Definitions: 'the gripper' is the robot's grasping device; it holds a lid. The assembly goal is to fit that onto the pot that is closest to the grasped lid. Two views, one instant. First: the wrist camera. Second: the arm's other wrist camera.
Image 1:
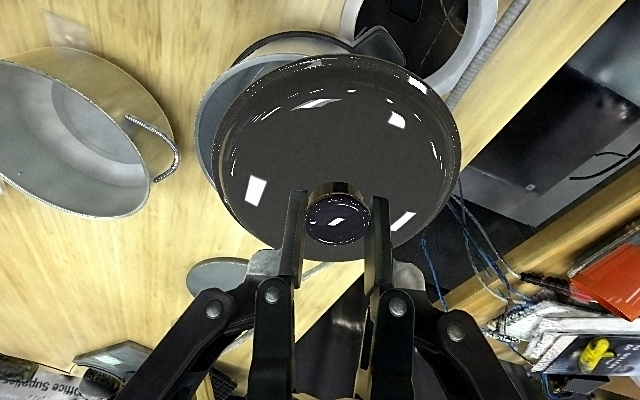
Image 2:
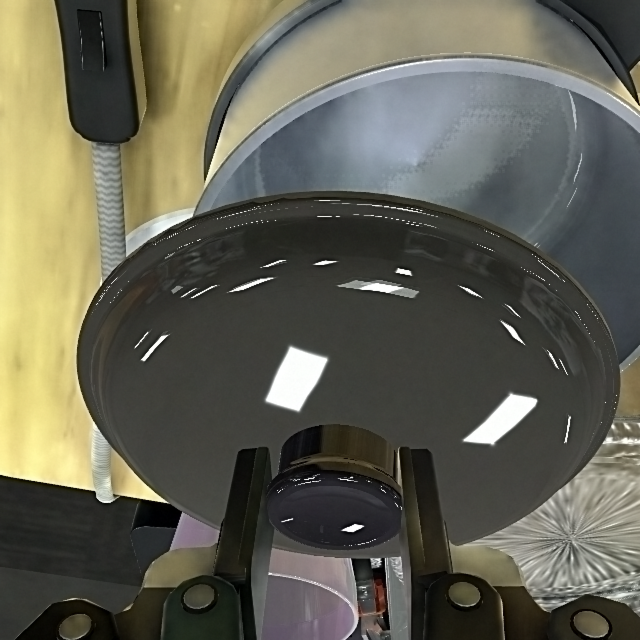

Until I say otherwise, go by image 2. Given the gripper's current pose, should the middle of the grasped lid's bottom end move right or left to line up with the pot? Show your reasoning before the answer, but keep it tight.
Leading end at (342, 408), pot at (434, 295)
Gap along the axis ≈ 27.6 mm
Pushed straight on, it lands at (340, 324)
Its miss has a component of 95.0 px left
Scale that way ≈ 3.96 px/mm
Offset = 95.0 / 3.96 = 24.0 mm
=> Right
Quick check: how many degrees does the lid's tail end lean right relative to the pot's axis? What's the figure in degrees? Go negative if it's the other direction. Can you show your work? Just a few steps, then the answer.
Leading end at (342, 408)
20 mm back along its center line: (337, 482)
If it were straight, that would be at (343, 481)
The difference has a component of 6.0 px left
At about 4.67 px/mm, that's 6.0 / 4.67 = 1.3 mm
Its tail end leans asin(1.3 / 20) = 4° that way, so its leading end points right
=> -4
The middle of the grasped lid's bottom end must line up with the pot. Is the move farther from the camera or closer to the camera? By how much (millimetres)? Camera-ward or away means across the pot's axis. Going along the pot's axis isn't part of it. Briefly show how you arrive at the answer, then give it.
Image 2: leading end at (342, 408), pot at (434, 295)
Image 1: leading end at (334, 184), pot at (296, 164)
Let g be the gap along the axis, d the offset away from image 2's camera, and s the offset to the right in image 2
s ≈ -24.0 mm
In image 2 it looks 22.6 mm out along the axis: 0.69 g + 0.72 d + 0.07 s = 22.6
In image 1 it looks 4.9 mm out along the axis: 0.58 g - 0.79 d + 0.22 s = 4.9
Solving: g = 27.5 mm, d = 7.3 mm
=> Closer, 7.3 mm
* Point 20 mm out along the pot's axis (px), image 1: (291, 185)
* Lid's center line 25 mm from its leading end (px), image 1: (336, 219)
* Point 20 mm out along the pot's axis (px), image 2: (442, 355)
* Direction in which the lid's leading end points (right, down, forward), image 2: [0.07, -0.71, 0.70]
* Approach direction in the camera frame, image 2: [0.01, -0.70, 0.71]
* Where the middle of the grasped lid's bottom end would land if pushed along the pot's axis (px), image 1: (336, 155)
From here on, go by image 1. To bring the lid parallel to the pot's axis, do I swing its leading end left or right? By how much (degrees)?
Right, 4°
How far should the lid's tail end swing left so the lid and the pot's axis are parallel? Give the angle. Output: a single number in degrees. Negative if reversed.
4
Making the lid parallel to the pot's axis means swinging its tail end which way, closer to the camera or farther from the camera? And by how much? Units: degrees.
0°
